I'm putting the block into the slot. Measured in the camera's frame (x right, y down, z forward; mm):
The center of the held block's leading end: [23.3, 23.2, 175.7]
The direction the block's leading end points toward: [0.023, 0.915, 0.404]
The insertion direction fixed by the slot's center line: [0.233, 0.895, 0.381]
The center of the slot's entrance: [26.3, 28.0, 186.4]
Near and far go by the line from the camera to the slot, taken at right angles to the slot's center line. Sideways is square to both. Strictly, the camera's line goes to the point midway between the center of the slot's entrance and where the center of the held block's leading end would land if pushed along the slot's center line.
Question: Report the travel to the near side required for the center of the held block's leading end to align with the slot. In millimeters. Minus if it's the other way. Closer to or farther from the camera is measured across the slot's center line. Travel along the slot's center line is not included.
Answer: -8

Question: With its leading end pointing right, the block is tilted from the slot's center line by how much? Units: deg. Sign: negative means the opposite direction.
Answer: -12.2

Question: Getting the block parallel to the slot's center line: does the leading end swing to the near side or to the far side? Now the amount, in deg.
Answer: near side, 0.6 degrees
